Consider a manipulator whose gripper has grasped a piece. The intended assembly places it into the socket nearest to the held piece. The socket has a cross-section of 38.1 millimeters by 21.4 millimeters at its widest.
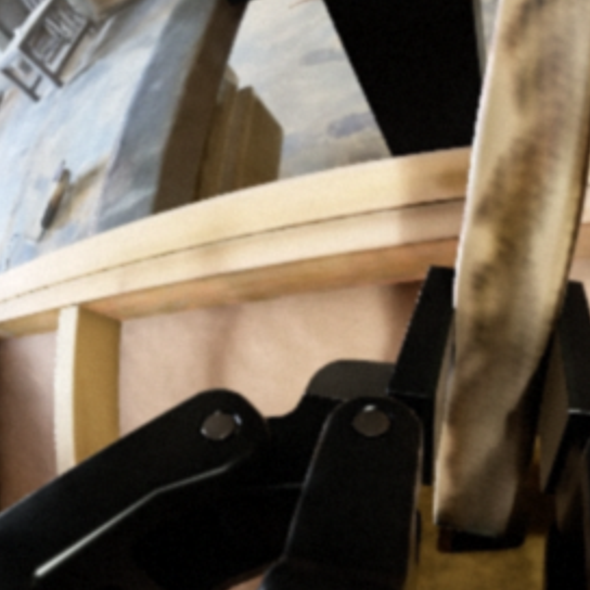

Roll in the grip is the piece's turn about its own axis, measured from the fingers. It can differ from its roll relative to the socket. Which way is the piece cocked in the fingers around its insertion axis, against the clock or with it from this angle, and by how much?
With the clock, 7°
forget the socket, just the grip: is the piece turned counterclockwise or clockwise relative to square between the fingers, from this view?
clockwise
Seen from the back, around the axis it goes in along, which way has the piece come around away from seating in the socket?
Clockwise
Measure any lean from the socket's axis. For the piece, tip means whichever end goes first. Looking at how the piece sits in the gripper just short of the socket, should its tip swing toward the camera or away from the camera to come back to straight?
Its tip should swing 4° toward the camera.
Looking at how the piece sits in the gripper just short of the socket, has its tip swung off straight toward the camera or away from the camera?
Its tip has swung 4° away from the camera.
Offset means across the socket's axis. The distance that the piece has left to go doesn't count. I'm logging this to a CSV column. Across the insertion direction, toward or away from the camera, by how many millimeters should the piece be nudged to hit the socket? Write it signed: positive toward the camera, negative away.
2
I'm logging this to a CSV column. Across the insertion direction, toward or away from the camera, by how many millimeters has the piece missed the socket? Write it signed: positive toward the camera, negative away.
-2
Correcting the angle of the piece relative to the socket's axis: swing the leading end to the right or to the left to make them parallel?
right
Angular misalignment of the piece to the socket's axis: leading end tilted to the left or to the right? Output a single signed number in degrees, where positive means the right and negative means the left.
-15
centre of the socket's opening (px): (483, 498)
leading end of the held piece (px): (482, 484)
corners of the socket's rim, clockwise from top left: (450, 458), (521, 452), (527, 547), (434, 553)
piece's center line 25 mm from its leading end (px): (495, 406)
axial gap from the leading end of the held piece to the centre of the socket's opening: 3 mm
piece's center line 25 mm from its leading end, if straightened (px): (467, 403)
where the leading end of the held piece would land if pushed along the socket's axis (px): (484, 493)
